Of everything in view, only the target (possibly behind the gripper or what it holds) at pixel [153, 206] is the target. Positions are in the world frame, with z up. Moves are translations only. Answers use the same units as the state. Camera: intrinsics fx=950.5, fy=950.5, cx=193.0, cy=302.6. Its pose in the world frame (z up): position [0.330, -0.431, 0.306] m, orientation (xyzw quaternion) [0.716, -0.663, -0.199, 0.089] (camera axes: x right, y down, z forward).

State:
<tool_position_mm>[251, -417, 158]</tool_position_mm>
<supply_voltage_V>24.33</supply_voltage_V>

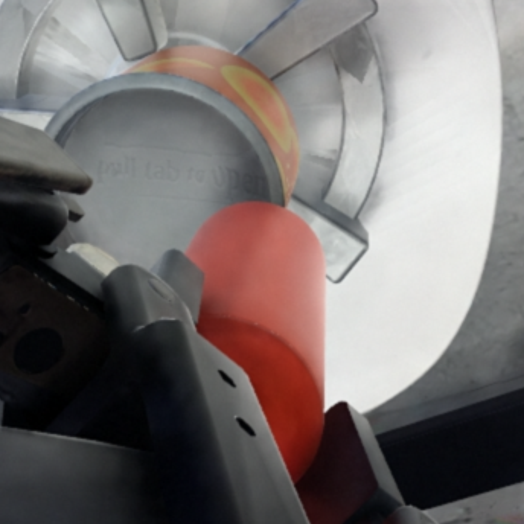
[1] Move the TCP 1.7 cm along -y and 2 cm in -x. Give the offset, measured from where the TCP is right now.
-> [-20, -17, 0]
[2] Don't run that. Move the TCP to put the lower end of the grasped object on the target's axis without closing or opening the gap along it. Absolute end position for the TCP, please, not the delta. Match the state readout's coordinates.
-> [262, -390, 158]
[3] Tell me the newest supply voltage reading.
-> 24.33 V
